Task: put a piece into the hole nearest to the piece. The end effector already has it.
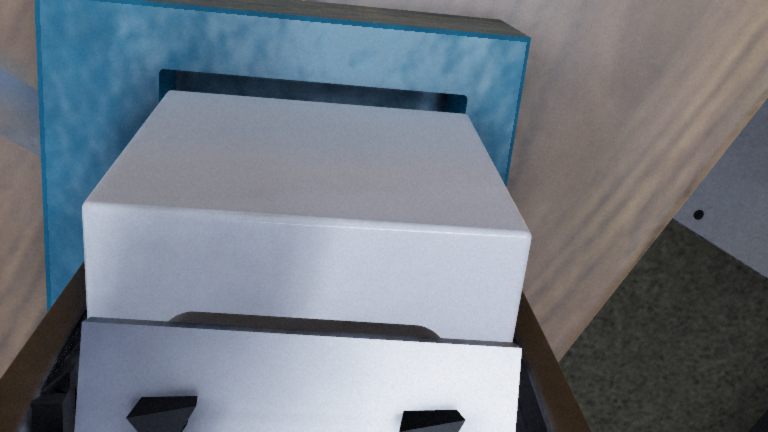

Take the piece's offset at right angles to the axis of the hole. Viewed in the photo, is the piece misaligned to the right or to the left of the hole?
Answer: Right

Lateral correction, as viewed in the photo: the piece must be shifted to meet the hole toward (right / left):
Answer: Left

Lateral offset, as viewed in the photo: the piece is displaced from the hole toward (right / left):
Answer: Right

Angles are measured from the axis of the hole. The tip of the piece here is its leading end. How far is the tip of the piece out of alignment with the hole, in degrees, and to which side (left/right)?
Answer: 2 degrees, right

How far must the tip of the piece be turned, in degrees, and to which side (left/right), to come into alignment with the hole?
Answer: 2 degrees, left

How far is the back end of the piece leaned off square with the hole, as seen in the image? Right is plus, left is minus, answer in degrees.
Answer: -2°

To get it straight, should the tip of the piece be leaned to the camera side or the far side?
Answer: Lean it 2° to the far side.

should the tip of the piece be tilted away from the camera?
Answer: yes
